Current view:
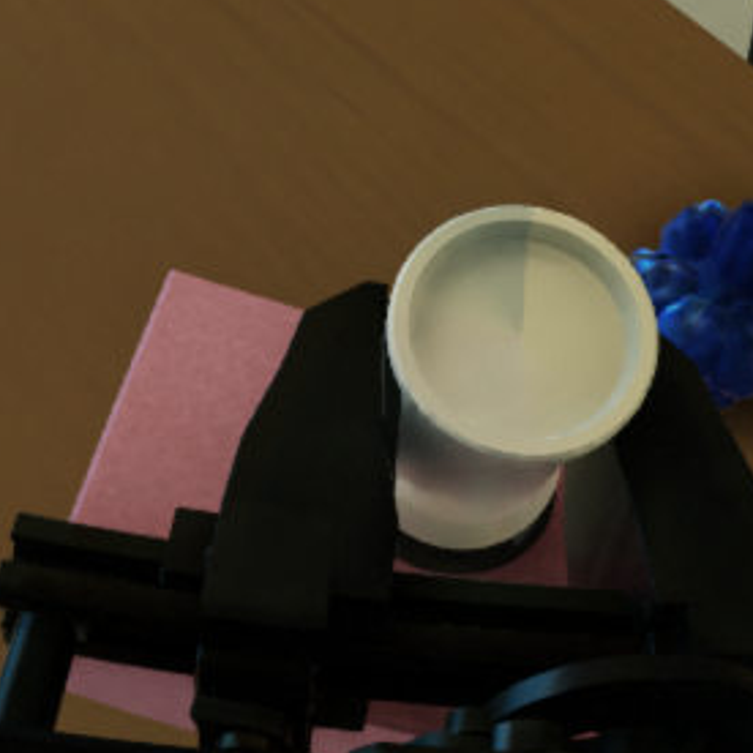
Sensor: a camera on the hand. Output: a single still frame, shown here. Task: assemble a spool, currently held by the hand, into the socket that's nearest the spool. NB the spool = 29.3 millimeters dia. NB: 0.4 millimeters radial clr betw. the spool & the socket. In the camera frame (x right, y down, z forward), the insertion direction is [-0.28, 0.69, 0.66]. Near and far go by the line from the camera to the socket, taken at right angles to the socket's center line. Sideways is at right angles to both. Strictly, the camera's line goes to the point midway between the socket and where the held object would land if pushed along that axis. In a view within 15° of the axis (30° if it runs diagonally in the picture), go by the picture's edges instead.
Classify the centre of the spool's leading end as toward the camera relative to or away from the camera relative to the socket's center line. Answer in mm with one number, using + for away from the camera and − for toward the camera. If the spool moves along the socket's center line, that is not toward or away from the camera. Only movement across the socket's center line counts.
0.5
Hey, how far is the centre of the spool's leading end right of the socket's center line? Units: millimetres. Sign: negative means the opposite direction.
0.3
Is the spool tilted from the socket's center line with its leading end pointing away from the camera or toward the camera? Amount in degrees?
15° away
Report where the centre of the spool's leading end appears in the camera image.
[459, 451]
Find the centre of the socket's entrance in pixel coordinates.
[447, 470]
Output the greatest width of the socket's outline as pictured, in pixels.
203
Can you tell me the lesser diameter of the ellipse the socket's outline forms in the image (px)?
171
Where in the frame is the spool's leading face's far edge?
[502, 368]
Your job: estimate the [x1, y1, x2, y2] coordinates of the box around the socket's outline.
[346, 385, 544, 563]
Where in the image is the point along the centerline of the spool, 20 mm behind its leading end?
[481, 410]
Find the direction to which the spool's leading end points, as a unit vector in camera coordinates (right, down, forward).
[-0.18, 0.52, 0.84]
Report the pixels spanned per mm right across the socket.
6.8
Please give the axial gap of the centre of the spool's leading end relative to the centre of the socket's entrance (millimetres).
5.6
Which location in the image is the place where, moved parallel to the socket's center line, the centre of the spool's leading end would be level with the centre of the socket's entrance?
[450, 468]
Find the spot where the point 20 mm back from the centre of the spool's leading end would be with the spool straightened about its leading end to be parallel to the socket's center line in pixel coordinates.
[497, 378]
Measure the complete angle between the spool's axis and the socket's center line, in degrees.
15
